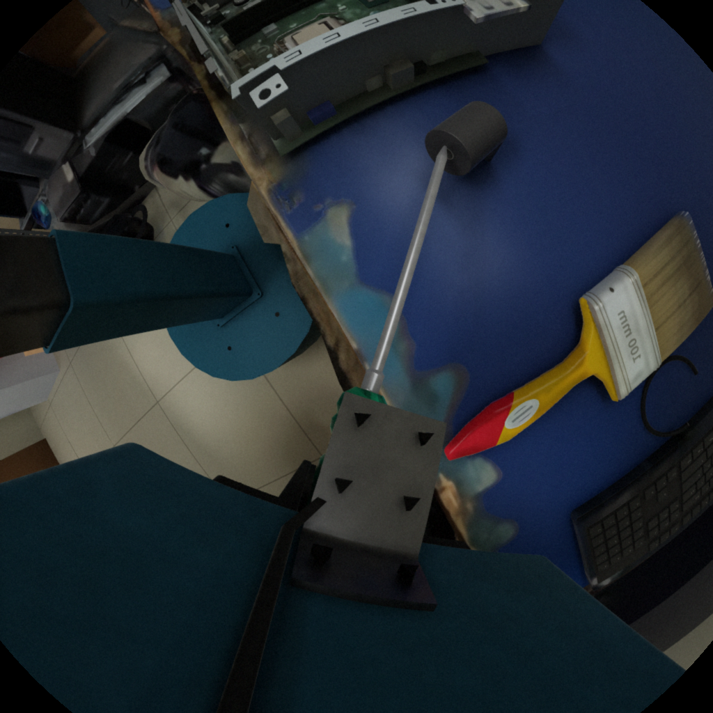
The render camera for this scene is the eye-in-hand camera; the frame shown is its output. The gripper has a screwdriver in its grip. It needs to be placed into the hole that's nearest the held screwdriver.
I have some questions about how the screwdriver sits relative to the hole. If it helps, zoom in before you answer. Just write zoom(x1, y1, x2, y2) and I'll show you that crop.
zoom(370, 100, 470, 200)
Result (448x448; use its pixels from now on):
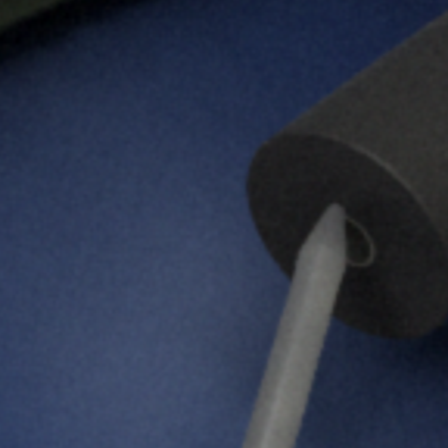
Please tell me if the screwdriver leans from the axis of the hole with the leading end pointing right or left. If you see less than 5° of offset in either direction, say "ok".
left
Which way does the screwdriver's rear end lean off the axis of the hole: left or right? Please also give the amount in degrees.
22° right
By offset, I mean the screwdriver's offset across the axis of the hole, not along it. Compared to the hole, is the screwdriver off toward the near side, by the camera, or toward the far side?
Toward the near side, 6.6 mm.
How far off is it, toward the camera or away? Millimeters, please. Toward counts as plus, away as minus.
+6.6 mm
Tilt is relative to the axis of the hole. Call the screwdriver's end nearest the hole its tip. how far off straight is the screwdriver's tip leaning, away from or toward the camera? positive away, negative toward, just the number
+10°
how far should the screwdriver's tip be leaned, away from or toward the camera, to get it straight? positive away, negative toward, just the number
-10°
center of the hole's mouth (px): [346, 239]
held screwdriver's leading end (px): [337, 207]
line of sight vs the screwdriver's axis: 45°
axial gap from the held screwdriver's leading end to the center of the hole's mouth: 2.5 mm
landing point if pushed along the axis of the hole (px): [347, 199]
